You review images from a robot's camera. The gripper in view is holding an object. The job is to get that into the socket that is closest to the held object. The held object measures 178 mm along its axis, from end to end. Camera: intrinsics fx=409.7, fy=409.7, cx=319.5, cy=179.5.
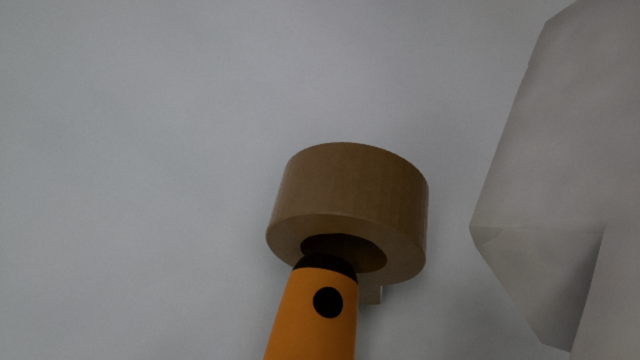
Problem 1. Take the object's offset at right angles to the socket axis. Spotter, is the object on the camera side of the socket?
No
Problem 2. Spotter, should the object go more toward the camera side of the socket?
Yes
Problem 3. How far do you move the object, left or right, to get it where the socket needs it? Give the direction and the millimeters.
4 mm right
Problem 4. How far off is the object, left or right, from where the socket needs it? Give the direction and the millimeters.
4 mm left
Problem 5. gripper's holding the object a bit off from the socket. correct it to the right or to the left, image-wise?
to the right
